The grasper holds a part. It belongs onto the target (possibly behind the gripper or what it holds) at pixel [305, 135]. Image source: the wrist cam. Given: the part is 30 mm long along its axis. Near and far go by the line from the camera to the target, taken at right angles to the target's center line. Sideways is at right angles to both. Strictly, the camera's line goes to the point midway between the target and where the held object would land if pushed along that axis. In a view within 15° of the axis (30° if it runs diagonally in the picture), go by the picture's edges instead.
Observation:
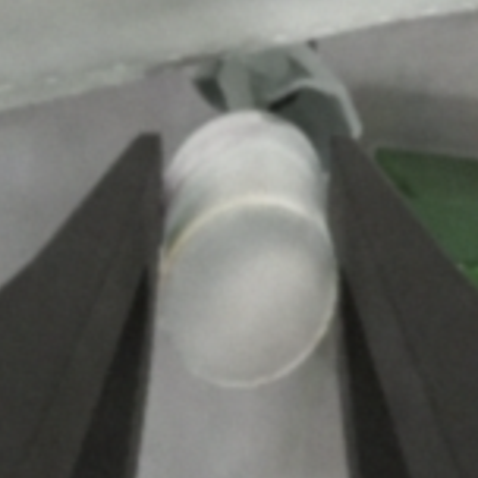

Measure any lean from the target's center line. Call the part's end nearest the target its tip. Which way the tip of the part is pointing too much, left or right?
It points too much to the right.

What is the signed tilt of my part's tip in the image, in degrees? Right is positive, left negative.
5°

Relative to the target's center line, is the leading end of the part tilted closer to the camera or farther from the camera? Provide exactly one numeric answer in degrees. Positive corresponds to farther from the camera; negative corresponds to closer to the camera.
13

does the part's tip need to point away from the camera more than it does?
no

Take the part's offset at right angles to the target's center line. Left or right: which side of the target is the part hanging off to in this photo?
left

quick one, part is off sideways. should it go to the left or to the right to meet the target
to the right

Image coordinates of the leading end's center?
(241, 189)

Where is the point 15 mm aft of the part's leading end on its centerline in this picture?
(244, 235)

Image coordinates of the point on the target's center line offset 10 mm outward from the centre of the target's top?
(325, 169)

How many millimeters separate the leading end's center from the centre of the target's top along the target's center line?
6.5 mm

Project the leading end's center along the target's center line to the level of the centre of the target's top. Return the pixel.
(232, 166)
